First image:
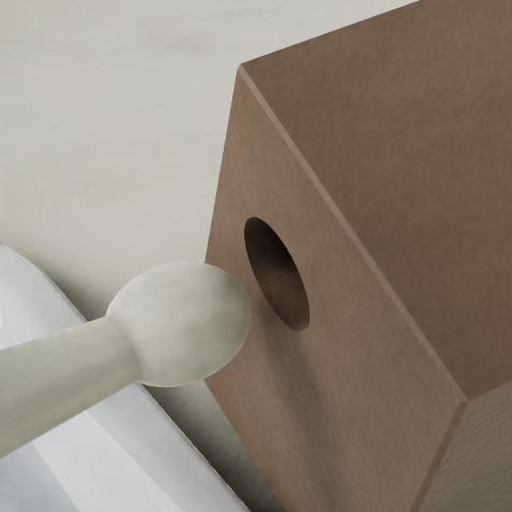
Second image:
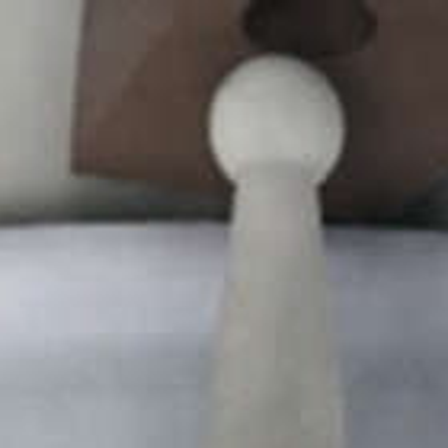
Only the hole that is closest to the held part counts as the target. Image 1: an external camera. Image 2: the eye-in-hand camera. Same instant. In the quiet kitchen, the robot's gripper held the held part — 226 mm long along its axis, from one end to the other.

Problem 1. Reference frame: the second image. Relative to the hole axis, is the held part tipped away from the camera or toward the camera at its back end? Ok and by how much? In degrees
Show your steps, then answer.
If it were straight, the held part would be seen about 56° from end-on
It's seen about 56° from end-on
Its back end leans 56 - 56 = 0°
=> 0 degrees

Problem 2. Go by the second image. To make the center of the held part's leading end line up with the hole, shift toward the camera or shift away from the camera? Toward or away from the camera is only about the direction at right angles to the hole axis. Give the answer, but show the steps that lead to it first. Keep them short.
The second image: leading end at (277, 62), hole at (309, 24)
The first image: leading end at (244, 294), hole at (276, 274)
Let g be the gap along the axis, d the offset away from the second image's camera, and s the offset to the right in the second image
s ≈ -3.7 mm
In the second image it looks 4.8 mm out along the axis: 0.81 g + 0.59 d + 0.01 s = 4.8
In the first image it looks 0.7 mm across the axis (down is positive): 0.76 d + 0.65 s = 0.7
Solving: g = 3.0 mm, d = 4.1 mm
=> Toward
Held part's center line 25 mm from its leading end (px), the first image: (59, 376)
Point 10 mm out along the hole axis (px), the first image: (204, 305)
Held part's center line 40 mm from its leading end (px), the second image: (276, 362)
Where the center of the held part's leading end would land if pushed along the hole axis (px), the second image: (277, 43)
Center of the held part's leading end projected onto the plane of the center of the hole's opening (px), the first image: (265, 285)

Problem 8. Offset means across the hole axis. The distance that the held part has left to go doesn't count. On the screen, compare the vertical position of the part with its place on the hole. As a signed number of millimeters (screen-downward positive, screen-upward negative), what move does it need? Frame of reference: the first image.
-0.7 mm

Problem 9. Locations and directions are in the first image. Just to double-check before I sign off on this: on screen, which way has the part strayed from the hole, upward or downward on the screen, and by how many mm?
Downward, 0.7 mm
